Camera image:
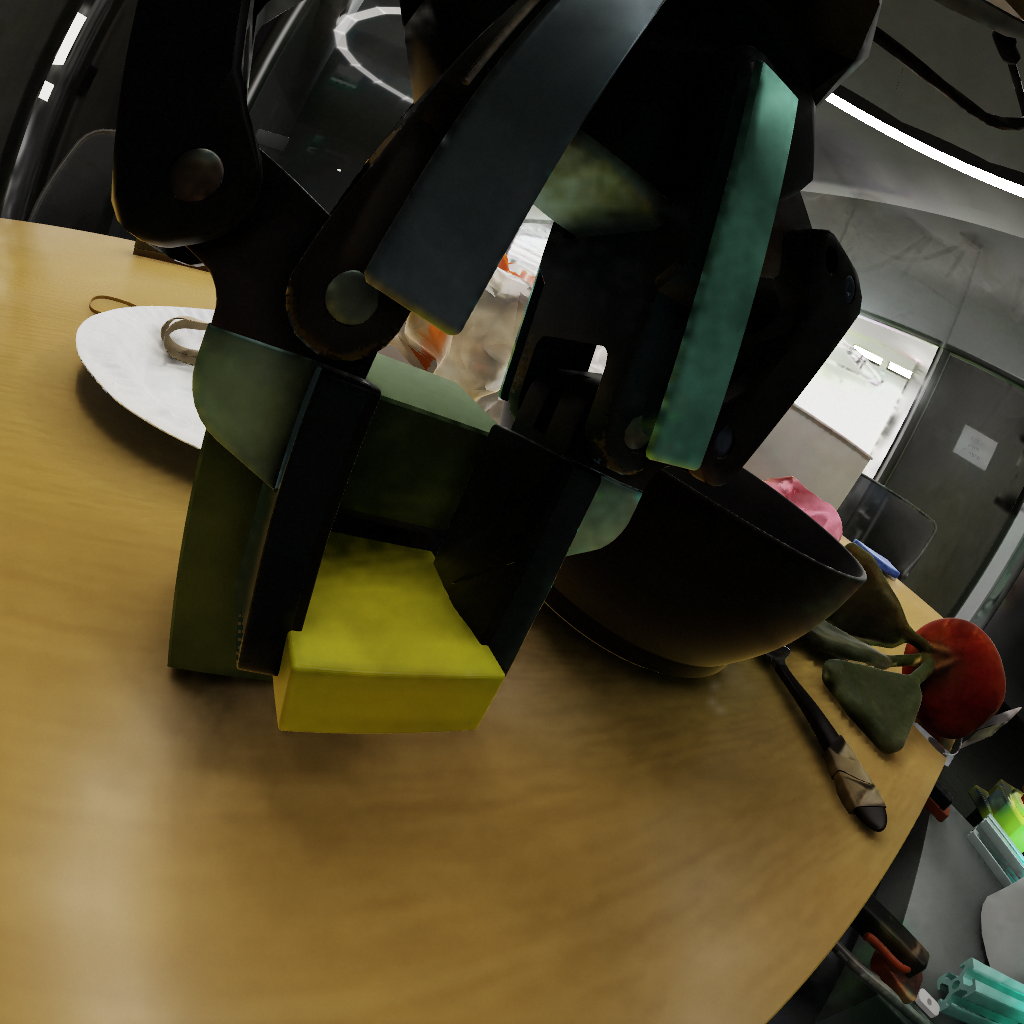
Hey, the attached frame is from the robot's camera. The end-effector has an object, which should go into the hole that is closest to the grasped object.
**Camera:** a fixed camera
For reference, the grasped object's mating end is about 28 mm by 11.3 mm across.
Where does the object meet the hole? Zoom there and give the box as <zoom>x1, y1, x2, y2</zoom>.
<zoom>130, 410, 520, 800</zoom>
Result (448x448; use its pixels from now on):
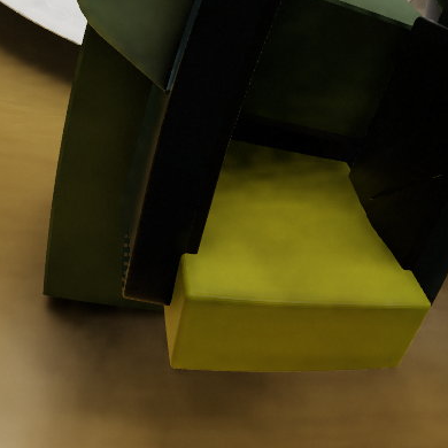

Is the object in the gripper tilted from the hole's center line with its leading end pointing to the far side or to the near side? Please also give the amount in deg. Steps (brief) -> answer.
If it were straight, the object would be seen about 38° from end-on
It's seen about 35° from end-on
Its back end leans 38 - 35 = 3° to the near side, so its leading end points to the far side
=> far side, 3 degrees

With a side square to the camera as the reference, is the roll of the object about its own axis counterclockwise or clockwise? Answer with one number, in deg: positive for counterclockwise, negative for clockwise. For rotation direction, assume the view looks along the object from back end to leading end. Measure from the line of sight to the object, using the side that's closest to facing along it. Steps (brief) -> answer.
Across its leading end, its midline runs from [164, 159] to [336, 189]
Square to the camera, that would run from [167, 201] to [340, 150]
So it's rolled about 31° clockwise
=> -31

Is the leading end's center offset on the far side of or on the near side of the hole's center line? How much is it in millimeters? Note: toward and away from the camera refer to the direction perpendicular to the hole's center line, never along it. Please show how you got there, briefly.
Leading end at [253, 176], hole at [249, 157]
Gap along the axis ≈ 5.4 mm
Pushed straight in, it lands at [248, 155]
Its miss has a component of 2.3 px to the near side
Scale that way ≈ 5.13 px/mm
Offset = 2.3 / 5.13 = 0.4 mm
=> near side, 0.4 mm

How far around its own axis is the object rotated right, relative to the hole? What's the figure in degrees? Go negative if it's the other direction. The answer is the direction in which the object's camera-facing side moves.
-1

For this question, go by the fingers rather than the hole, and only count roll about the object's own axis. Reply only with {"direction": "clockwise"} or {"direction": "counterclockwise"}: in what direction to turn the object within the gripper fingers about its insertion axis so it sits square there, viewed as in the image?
{"direction": "clockwise"}

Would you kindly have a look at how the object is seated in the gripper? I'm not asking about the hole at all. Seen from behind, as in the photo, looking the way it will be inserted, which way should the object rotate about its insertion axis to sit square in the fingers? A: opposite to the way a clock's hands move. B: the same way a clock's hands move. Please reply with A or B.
B
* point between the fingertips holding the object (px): [263, 273]
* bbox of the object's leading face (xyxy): [156, 125, 348, 217]
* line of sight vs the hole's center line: 37 degrees
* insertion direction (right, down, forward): [-0.40, -0.52, 0.75]
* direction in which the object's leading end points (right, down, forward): [-0.42, -0.46, 0.78]
